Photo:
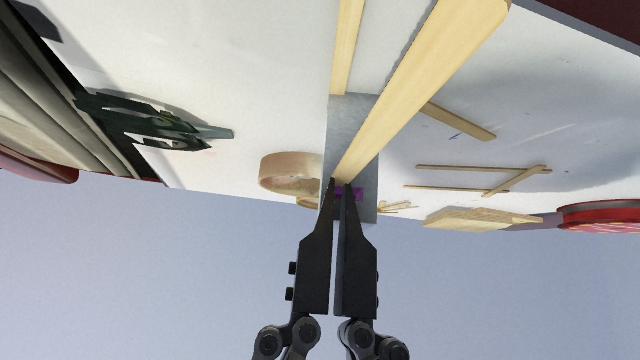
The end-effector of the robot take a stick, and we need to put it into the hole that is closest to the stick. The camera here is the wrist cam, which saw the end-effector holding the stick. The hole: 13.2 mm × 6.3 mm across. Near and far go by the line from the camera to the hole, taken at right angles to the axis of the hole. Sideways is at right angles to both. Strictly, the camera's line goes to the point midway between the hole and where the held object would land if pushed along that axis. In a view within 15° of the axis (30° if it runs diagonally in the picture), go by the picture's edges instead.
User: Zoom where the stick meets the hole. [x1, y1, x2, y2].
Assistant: [280, 140, 380, 240]
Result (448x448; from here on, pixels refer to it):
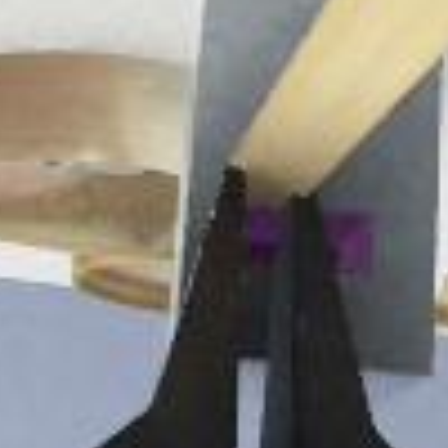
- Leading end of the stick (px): (256, 191)
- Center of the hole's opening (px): (304, 237)
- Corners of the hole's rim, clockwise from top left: (247, 205), (363, 216), (360, 270), (244, 259)
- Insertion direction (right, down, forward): [-0.04, 0.26, 0.96]
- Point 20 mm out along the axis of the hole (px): (330, 192)
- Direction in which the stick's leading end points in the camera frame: [-0.11, 0.22, 0.97]

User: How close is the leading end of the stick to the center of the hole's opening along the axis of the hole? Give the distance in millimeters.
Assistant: Can't tell exactly from nearly end-on: roughly 0 to 9 mm. A side view would settle it.
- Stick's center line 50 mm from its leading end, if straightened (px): (323, 18)
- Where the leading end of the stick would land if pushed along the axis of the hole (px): (252, 203)

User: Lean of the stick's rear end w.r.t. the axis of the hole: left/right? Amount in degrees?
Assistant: Right, 4.4°

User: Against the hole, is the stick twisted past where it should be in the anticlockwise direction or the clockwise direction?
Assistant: clockwise

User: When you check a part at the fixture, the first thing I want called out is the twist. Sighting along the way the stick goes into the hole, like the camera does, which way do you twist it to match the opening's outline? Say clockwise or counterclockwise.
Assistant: counterclockwise

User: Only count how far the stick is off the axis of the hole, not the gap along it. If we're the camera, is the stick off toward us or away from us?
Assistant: away from us

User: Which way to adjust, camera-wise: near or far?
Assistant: Near.

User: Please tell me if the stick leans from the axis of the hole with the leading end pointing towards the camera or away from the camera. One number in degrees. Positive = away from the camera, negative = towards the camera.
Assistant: 0.5

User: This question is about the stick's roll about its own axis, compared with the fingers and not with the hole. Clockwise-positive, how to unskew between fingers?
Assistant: -20.7°

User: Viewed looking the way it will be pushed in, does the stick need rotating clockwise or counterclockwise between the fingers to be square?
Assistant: counterclockwise
